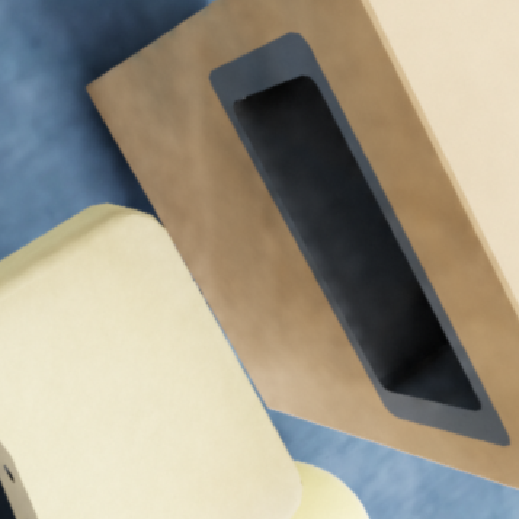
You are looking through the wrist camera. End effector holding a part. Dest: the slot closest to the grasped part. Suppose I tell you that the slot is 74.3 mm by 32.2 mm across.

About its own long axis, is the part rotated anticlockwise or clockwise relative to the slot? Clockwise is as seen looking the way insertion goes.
clockwise
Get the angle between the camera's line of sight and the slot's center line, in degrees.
62.3
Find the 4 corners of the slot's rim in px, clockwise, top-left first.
(229, 103), (310, 71), (486, 413), (383, 390)
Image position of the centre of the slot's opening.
(351, 251)
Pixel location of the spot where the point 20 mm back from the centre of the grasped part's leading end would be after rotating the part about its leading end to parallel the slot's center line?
(134, 397)
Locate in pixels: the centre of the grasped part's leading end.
(214, 342)
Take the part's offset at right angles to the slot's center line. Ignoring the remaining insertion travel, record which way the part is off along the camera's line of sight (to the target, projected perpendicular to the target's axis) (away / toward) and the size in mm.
Away, 2 mm
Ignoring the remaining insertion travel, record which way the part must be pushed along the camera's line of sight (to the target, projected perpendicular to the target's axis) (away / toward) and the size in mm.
Toward, 2 mm
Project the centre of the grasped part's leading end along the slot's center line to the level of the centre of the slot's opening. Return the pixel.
(345, 252)
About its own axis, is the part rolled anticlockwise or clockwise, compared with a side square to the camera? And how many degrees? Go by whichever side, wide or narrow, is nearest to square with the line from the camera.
19.9° clockwise
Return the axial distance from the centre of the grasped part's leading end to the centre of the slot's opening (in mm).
34
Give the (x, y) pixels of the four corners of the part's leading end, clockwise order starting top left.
(123, 202), (158, 210), (312, 492), (259, 447)
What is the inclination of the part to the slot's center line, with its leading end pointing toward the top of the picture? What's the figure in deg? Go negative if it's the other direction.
-3.1
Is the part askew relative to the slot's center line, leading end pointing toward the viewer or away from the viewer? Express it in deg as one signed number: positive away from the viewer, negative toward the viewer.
-8.1
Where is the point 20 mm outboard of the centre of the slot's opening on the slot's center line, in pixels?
(274, 304)
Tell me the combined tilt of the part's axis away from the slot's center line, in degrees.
8.6
